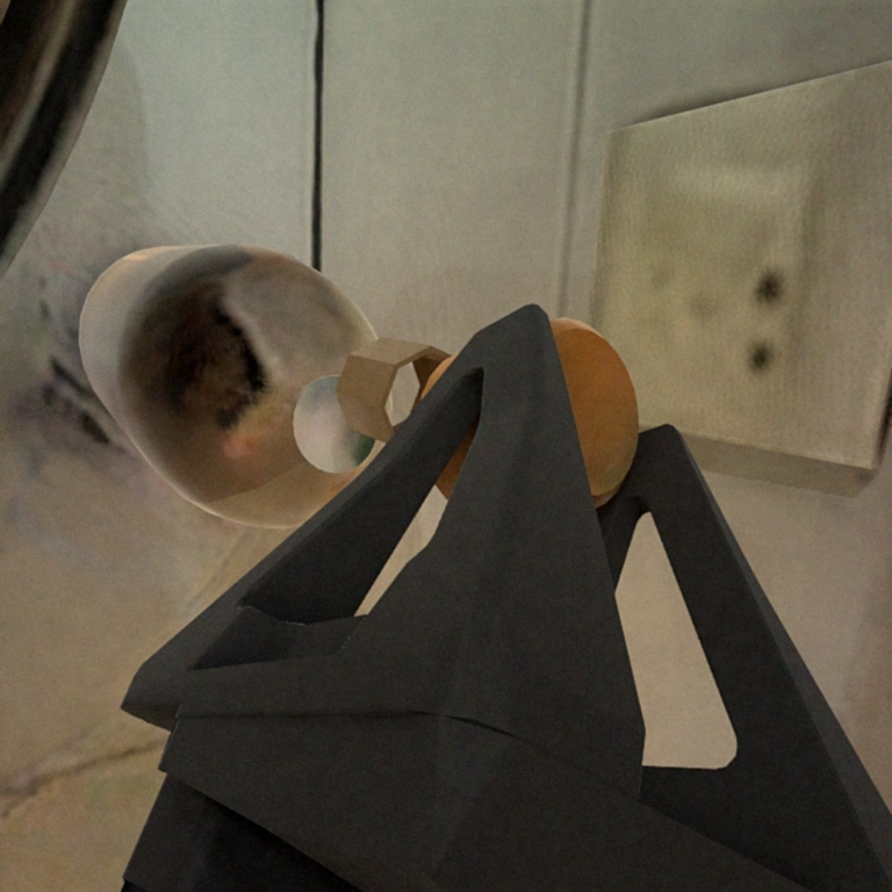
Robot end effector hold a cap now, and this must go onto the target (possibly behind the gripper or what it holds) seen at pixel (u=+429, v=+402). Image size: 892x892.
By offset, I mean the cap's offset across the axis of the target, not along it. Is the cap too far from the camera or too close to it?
Too close to the camera, by 8 mm.
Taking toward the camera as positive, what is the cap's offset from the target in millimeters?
8 mm
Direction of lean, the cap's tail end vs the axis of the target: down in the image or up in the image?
Up
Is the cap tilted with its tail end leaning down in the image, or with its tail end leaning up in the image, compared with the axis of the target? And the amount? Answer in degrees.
17° up
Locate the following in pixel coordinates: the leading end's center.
(483,432)
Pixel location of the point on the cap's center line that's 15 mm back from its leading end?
(536,425)
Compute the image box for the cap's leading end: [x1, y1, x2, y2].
[417, 350, 540, 515]
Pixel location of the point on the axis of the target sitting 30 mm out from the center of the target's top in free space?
(503,424)
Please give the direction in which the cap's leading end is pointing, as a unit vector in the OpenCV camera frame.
[-0.63, 0.08, 0.78]
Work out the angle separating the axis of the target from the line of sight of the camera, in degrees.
34
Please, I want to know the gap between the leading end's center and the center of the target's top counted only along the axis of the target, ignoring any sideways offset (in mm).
34
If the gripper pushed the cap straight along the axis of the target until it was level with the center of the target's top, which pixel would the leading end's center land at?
(399,405)
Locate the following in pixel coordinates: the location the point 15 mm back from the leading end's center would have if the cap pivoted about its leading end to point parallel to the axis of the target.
(530,448)
